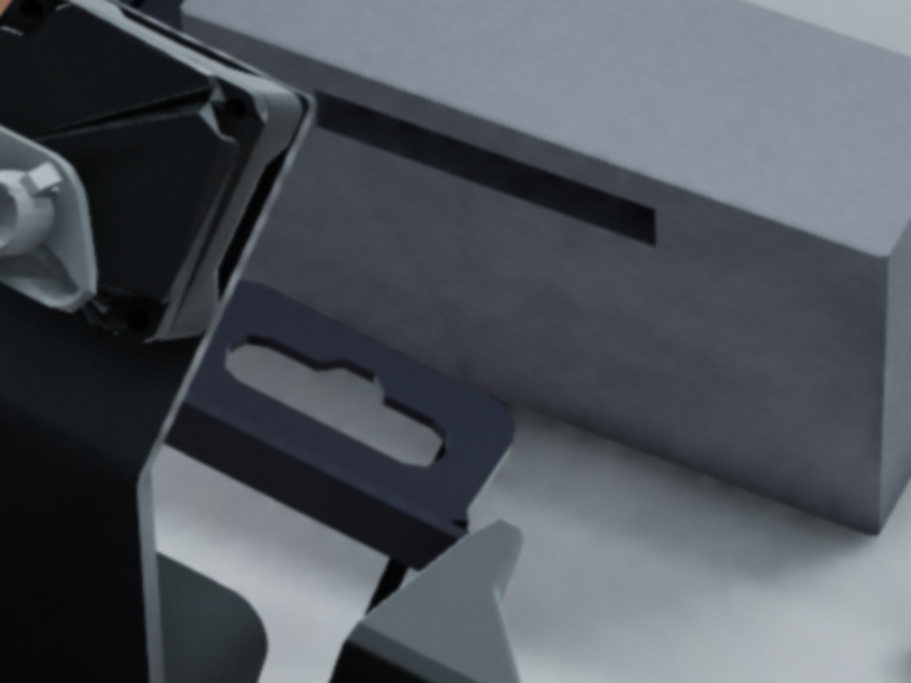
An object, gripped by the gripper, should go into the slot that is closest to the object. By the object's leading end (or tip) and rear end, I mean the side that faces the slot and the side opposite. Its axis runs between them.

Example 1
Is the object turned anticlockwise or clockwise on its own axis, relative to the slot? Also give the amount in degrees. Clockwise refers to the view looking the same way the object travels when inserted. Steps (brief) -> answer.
Across its leading end, its midline runs from (239, 277) to (516, 414)
Matched to the slot, that would run from (238, 295) to (519, 397)
So it's rolled about 10° clockwise
Final answer: 10° clockwise
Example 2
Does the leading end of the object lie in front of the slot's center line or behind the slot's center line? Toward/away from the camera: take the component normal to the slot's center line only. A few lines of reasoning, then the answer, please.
Leading end at (377, 345), slot at (483, 167)
Gap along the axis ≈ 28.1 mm
Pushed straight in, it lands at (481, 182)
Its miss has a component of 13.8 px away from the viewer
Scale that way ≈ 4.64 px/mm
Offset = 13.8 / 4.64 = 3.0 mm
Final answer: Behind
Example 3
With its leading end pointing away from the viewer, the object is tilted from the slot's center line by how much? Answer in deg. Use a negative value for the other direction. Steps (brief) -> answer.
Leading end at (377, 345)
20 mm back along its center line: (300, 454)
If it were straight, that would be at (299, 466)
The difference has a component of 9.7 px toward the viewer
At about 4.37 px/mm, that's 9.7 / 4.37 = 2.2 mm
Its rear end leans asin(2.2 / 20) = 6° that way, so its leading end points away from the viewer
Final answer: +6
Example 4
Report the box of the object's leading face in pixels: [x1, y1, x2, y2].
[238, 272, 517, 419]
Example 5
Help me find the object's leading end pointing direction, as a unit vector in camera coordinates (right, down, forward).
[0.45, -0.63, 0.63]
